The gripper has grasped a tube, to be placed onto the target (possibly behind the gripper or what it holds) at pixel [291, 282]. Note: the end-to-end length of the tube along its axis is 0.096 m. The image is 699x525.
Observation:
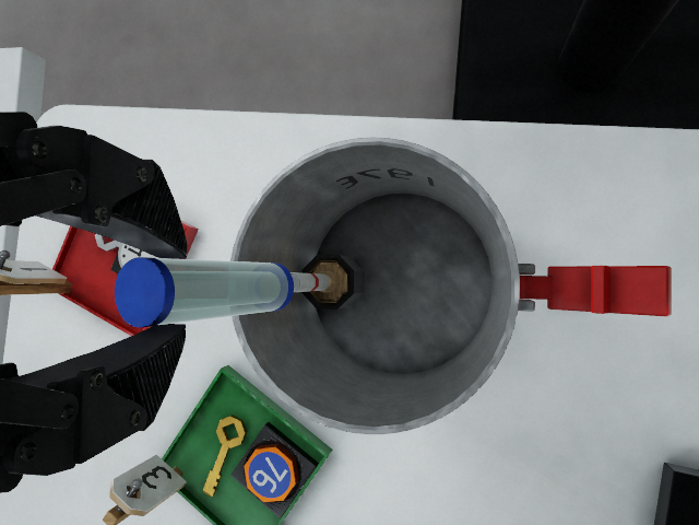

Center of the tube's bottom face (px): (273, 286)
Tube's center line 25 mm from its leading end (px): (247, 287)
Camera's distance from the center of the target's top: 29.1 cm
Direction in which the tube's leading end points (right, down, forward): [0.41, 0.02, 0.91]
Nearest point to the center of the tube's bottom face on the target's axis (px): (282, 282)

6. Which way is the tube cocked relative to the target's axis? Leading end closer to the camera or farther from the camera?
Closer

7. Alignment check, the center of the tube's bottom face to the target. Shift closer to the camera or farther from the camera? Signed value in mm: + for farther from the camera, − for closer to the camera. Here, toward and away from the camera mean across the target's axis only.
-5.8

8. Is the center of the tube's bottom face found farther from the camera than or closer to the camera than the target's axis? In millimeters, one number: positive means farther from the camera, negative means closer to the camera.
5.8
